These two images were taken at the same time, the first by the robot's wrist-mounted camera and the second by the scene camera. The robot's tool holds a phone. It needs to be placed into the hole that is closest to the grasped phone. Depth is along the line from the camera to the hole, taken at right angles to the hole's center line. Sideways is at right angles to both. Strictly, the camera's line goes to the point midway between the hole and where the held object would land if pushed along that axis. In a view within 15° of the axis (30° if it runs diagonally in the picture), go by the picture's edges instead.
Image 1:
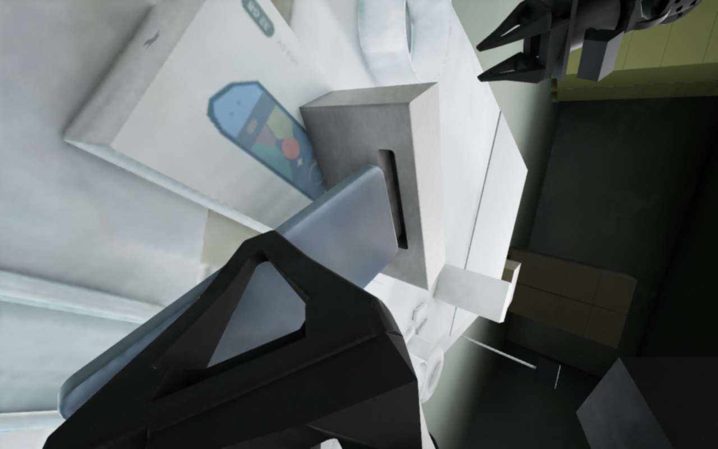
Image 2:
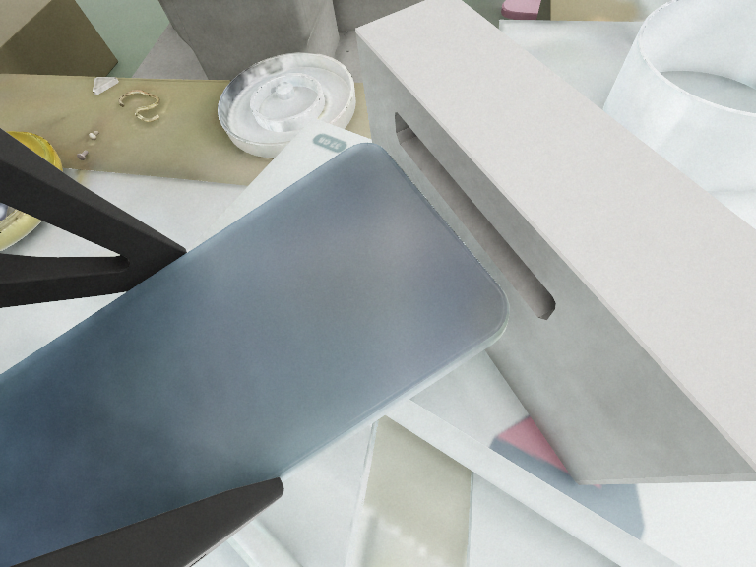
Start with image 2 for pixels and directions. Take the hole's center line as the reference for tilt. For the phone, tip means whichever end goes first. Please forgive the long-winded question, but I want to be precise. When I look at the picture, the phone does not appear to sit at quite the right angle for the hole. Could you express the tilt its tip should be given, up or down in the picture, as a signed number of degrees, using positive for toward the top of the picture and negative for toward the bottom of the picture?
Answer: -7.1°
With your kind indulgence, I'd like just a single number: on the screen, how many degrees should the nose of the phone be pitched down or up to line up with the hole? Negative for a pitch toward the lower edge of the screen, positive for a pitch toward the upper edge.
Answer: -7.1°
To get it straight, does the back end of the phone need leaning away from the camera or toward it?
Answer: Toward the camera
